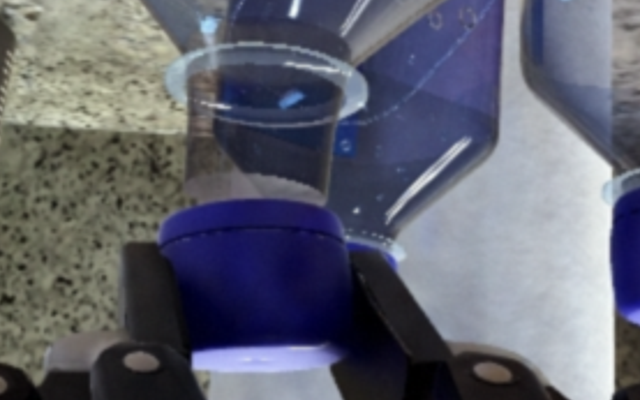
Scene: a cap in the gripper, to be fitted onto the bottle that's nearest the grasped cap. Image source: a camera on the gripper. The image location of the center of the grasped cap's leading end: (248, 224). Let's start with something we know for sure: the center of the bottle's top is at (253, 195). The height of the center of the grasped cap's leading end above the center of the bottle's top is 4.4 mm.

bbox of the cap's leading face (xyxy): [157, 197, 341, 247]
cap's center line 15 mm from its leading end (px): (253, 316)
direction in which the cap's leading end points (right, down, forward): [0.01, -0.94, 0.33]
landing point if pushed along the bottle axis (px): (251, 198)
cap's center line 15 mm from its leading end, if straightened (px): (239, 316)
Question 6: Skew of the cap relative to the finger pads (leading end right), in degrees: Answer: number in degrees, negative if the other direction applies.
-0.9
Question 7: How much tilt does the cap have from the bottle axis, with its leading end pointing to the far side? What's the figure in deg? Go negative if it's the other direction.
1.3
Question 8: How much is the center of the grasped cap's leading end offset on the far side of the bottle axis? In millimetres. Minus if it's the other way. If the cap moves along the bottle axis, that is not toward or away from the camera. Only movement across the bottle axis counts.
1.6
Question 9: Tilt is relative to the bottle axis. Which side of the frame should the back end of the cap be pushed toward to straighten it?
Left
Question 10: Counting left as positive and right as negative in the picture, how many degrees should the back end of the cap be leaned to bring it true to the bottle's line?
8.0°
